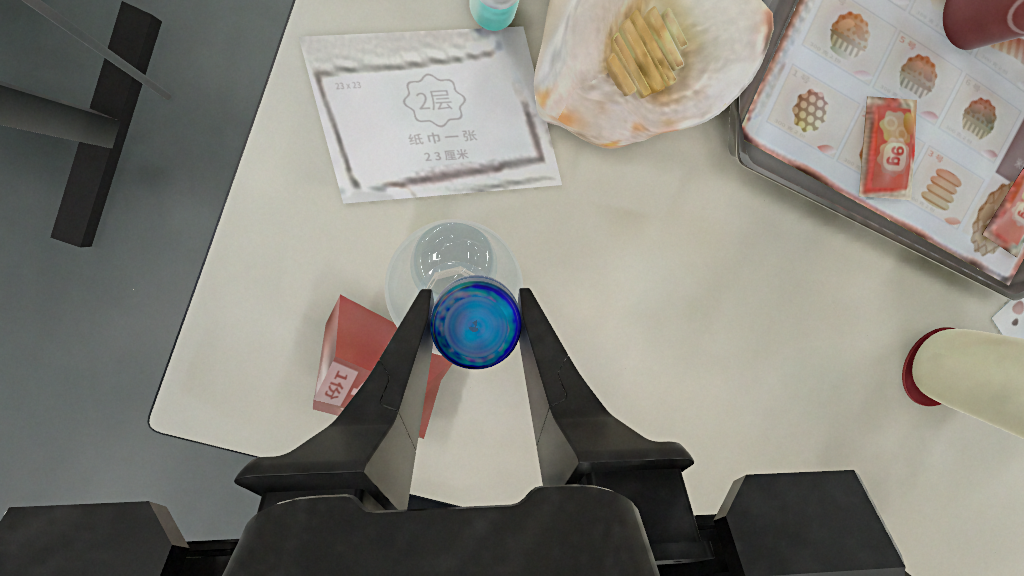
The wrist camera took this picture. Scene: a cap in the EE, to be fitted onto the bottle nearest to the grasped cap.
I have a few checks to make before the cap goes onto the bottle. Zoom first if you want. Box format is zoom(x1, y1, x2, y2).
zoom(360, 210, 580, 430)
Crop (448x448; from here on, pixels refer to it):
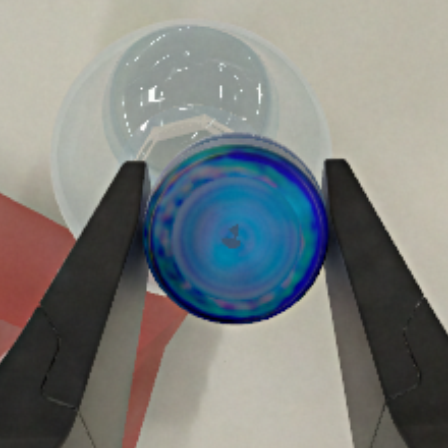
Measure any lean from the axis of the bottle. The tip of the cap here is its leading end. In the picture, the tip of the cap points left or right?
right
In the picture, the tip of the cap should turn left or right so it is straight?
left
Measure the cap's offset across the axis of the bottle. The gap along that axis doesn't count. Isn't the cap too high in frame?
No
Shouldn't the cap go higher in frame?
Yes
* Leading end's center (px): (237, 217)
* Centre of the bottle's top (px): (196, 192)
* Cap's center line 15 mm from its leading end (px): (236, 238)
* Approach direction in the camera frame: [-0.14, -0.17, 0.98]
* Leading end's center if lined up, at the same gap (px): (197, 199)
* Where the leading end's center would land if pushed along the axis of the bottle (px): (235, 209)
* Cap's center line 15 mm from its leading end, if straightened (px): (242, 238)
